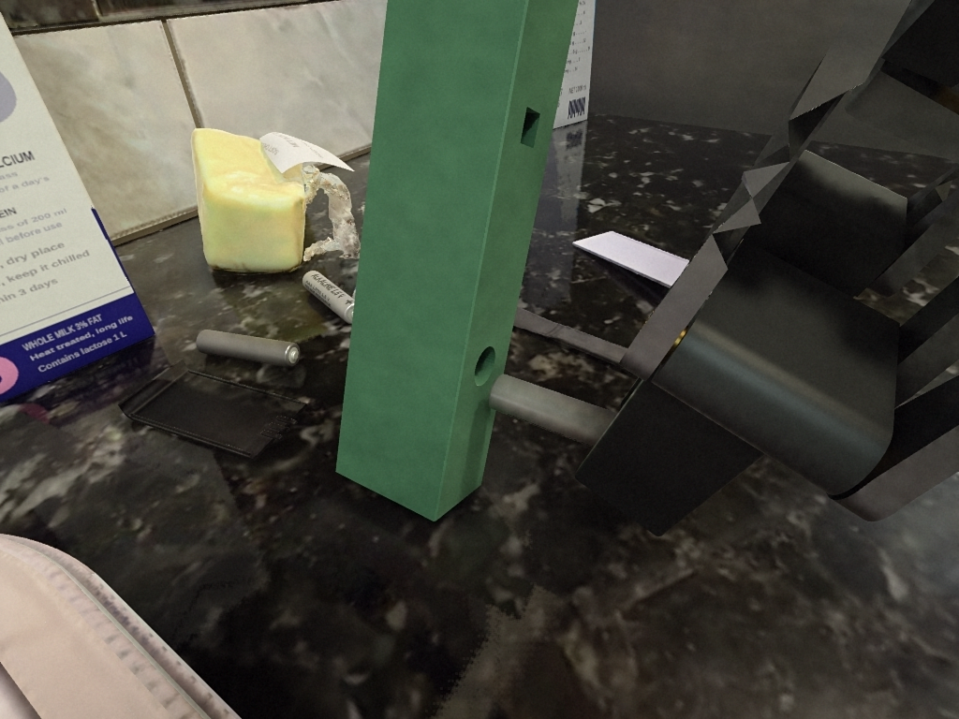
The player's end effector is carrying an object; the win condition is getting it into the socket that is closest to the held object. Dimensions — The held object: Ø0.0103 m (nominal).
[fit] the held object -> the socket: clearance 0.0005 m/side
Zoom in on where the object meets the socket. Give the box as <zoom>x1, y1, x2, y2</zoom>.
<zoom>440, 310, 650, 520</zoom>
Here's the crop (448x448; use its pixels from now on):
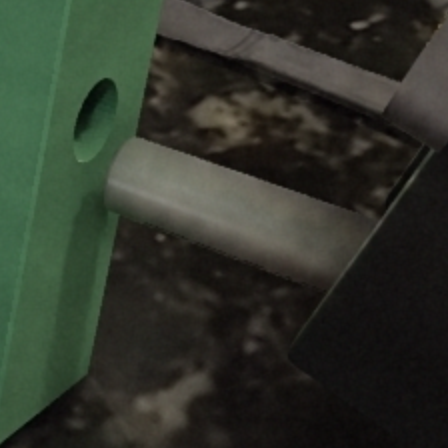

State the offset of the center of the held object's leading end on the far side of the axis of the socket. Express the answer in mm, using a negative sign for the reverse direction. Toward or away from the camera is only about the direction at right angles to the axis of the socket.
5.2

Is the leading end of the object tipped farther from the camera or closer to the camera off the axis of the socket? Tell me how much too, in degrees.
0°
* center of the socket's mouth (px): [95, 120]
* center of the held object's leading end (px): [118, 172]
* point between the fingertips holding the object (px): [440, 307]
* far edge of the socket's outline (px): [112, 126]
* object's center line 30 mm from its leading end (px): [338, 252]
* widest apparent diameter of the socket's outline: 88 px
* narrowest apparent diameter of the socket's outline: 36 px
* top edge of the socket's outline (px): [110, 78]
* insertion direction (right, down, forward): [-0.86, -0.29, 0.42]
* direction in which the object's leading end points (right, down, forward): [-0.86, -0.29, 0.42]
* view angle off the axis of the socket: 66°
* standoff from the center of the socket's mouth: 3.2 mm
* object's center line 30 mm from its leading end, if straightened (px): [338, 251]
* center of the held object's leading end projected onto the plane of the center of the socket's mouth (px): [97, 164]
